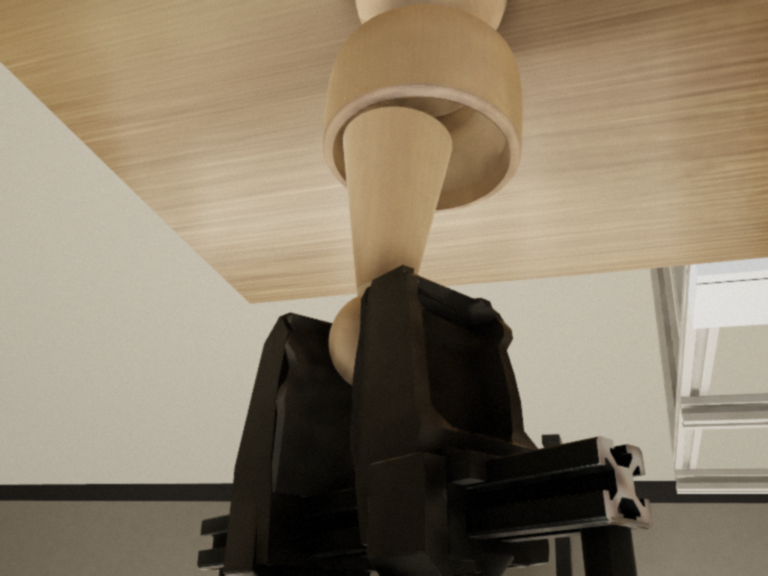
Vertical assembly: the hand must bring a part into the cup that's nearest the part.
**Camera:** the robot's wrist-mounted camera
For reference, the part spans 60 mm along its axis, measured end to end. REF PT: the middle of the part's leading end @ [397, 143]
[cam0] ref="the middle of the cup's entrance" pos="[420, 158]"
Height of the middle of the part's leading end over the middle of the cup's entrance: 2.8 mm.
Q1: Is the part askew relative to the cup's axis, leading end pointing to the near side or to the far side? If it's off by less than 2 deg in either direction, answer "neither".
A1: neither
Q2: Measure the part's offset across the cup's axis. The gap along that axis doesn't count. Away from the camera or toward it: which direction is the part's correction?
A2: Away from the camera.
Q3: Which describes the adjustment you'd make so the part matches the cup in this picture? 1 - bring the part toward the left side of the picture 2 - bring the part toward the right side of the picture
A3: 2
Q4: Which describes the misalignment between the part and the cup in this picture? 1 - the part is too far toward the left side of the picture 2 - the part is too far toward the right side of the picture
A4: 1
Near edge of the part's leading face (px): [399, 105]
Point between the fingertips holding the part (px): [376, 303]
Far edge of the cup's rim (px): [416, 209]
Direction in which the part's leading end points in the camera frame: [0.08, -0.88, 0.47]
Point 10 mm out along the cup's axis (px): [418, 192]
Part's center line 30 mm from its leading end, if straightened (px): [388, 255]
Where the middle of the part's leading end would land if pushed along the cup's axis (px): [398, 133]
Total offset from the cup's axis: 10.1 mm
